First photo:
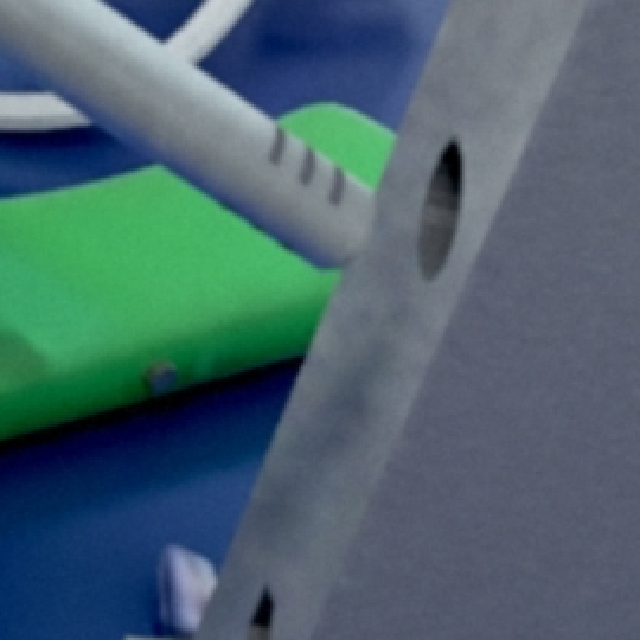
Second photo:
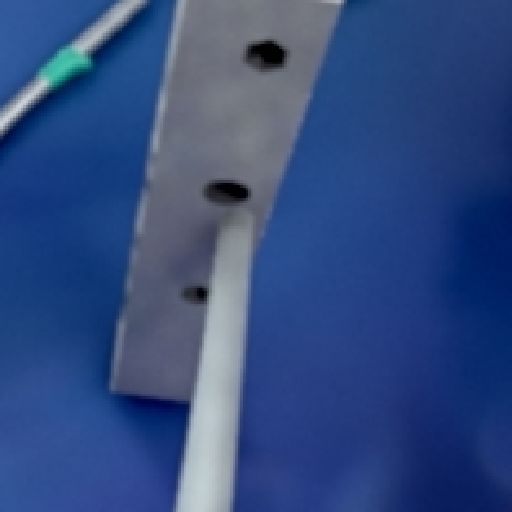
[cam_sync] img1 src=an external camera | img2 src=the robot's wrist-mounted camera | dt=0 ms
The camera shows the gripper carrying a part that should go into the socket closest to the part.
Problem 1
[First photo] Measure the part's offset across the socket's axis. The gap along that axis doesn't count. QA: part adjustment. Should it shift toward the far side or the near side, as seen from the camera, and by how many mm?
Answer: Far side, 1.6 mm

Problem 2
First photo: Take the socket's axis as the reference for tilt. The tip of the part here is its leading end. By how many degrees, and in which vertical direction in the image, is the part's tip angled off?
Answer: 20° down

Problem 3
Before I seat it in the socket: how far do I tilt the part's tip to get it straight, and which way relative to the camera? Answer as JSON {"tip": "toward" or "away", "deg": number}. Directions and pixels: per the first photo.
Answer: {"tip": "toward", "deg": 13}

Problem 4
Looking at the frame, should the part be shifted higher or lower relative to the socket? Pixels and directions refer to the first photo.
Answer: Higher

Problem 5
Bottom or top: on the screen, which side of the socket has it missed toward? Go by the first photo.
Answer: bottom

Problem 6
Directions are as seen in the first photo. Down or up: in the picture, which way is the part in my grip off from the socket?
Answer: down
